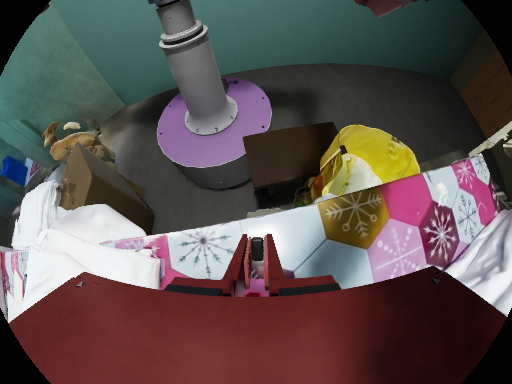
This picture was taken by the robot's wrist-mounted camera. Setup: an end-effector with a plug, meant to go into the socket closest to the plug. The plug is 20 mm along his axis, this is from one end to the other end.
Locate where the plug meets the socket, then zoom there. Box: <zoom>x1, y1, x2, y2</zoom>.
<zoom>210, 210, 320, 320</zoom>
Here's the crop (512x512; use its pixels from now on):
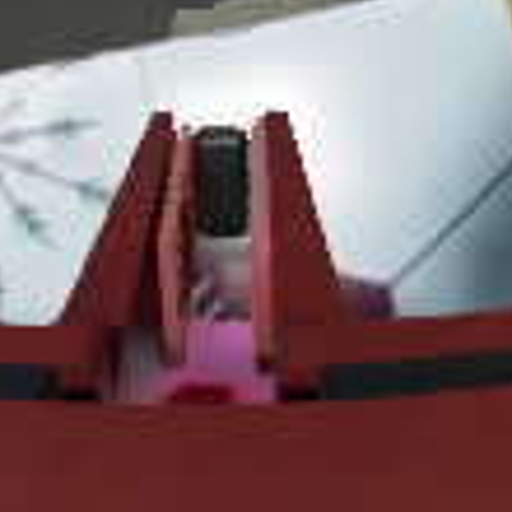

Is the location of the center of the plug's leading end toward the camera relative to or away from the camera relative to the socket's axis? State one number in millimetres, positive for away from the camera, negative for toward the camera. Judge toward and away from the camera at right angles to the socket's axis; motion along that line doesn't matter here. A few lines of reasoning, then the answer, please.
Leading end at x=223, y=235, socket at x=204, y=400
Gap along the axis ≈ 37.5 mm
Pushed straight in, it lands at x=231, y=409
Its miss has a component of 10.6 px toward the camera
Scale that way ≈ 3.05 px/mm
Offset = 10.6 / 3.05 = 3.5 mm
Answer: -3.5

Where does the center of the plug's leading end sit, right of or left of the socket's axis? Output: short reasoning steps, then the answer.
Leading end at x=223, y=235, socket at x=204, y=400
Gap along the axis ≈ 37.5 mm
Pushed straight in, it lands at x=231, y=409
Its miss has a component of 26.3 px right
Scale that way ≈ 5.36 px/mm
Offset = 26.3 / 5.36 = 4.9 mm
Answer: Right

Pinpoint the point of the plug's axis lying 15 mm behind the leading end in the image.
x=220, y=154

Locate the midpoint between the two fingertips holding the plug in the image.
x=222, y=173

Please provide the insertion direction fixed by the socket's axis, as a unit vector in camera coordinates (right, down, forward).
[0.04, 0.99, 0.10]

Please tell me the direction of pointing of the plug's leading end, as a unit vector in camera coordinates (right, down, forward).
[0.04, 0.99, 0.11]

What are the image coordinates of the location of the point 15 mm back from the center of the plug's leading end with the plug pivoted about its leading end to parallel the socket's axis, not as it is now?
x=220, y=154
